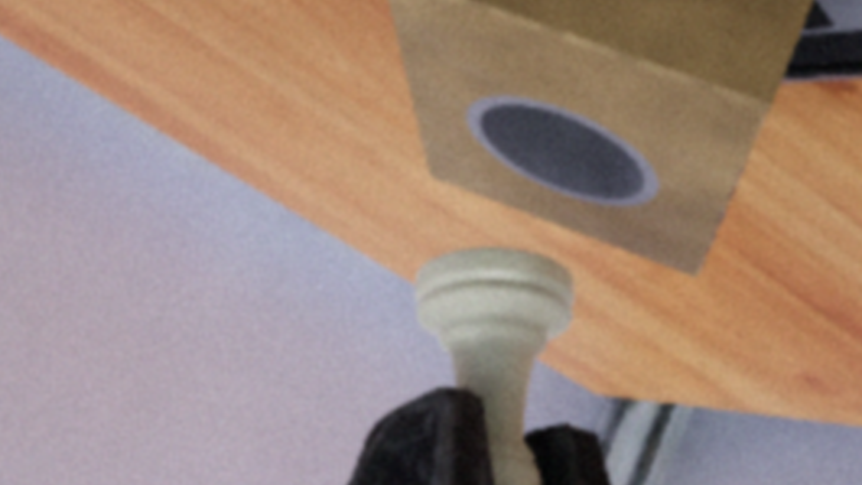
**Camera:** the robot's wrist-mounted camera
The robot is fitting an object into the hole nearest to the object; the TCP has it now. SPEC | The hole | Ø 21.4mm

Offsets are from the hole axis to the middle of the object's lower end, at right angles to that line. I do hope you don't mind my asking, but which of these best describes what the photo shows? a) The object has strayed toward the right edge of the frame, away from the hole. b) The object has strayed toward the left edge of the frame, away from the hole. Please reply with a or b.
b
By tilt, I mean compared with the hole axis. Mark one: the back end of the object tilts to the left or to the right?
right
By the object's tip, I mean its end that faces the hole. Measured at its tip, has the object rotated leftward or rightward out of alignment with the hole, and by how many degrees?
Leftward, 20°
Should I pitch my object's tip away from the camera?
No.
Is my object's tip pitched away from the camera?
Yes.
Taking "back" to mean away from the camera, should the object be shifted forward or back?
back
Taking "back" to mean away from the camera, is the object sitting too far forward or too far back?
too far forward
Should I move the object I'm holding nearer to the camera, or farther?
I should move it farther.
